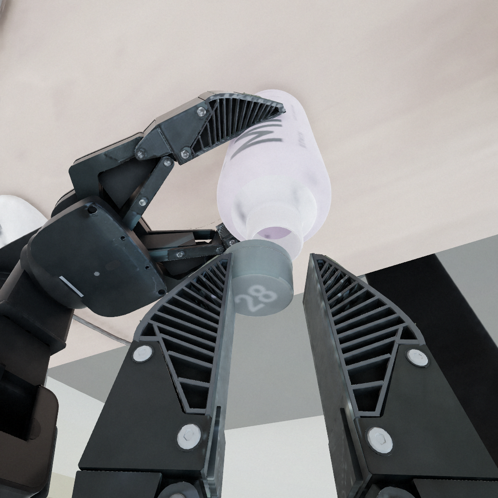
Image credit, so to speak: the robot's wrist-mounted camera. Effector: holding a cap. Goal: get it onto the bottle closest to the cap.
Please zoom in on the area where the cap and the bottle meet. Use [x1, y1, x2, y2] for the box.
[160, 160, 330, 330]
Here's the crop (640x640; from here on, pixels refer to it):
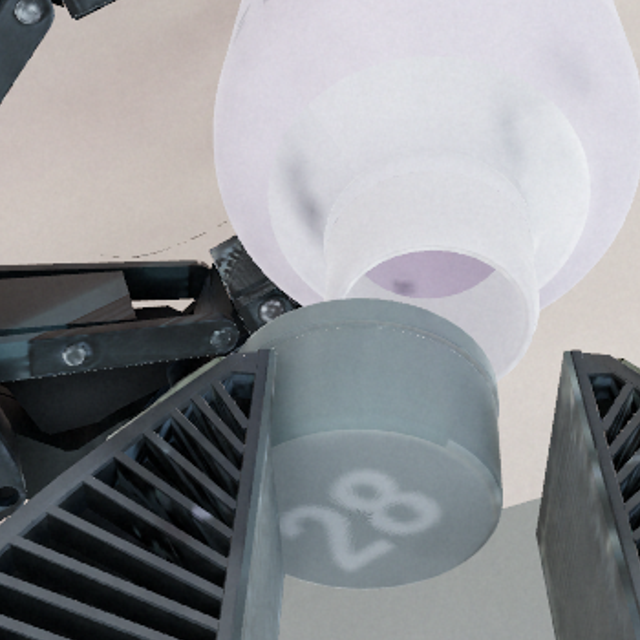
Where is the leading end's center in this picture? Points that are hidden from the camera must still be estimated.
[361, 393]
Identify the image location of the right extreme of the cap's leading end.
[496, 392]
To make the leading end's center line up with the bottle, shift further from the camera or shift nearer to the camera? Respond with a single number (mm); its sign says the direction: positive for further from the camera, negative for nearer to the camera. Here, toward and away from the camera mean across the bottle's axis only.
-3.7
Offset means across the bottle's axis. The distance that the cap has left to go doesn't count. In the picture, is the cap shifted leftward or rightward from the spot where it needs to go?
It's shifted leftward.
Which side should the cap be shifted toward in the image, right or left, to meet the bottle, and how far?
Right, 8.0 mm
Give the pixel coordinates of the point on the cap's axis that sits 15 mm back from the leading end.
[360, 500]
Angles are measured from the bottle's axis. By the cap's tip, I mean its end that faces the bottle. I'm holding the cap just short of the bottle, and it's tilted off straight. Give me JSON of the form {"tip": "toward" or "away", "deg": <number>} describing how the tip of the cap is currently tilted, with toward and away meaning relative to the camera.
{"tip": "toward", "deg": 5}
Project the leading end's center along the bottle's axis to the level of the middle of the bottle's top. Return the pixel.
[363, 349]
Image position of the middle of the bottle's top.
[431, 326]
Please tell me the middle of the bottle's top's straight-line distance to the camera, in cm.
12.6 cm
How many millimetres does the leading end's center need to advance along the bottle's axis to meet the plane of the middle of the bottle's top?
7.6 mm
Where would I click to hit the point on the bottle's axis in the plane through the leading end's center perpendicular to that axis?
[432, 369]
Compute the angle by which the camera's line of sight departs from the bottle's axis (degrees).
40°
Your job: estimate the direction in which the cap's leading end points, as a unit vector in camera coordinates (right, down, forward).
[0.03, -0.71, 0.71]
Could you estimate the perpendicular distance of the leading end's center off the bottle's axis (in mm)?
8.8 mm
